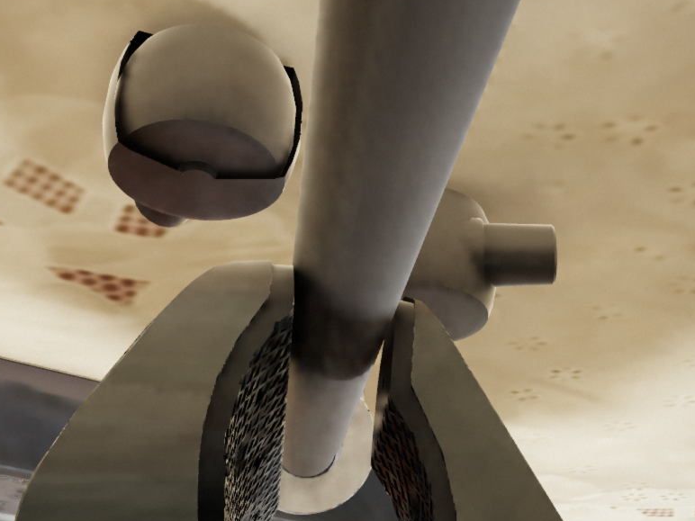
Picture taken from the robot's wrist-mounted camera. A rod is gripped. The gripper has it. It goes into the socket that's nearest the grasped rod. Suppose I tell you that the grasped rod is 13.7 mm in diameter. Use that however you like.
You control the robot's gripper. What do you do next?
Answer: Tilt the rod's tail end 7° toward the bottom of the picture, pivoting on its leading end. Shift the rod 3 mm toward the top of the picture. Then guide it straight in.
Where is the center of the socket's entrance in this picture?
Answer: [307, 441]
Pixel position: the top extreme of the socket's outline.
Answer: [307, 404]
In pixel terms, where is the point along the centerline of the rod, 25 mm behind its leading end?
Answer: [312, 422]
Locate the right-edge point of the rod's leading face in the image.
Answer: [336, 447]
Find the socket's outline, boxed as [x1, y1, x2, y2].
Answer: [271, 405, 342, 478]
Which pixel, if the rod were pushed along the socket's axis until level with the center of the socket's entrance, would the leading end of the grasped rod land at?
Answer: [303, 452]
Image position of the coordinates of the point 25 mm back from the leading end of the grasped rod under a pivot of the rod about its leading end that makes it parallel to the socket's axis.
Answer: [309, 438]
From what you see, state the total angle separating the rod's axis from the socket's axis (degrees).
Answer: 7
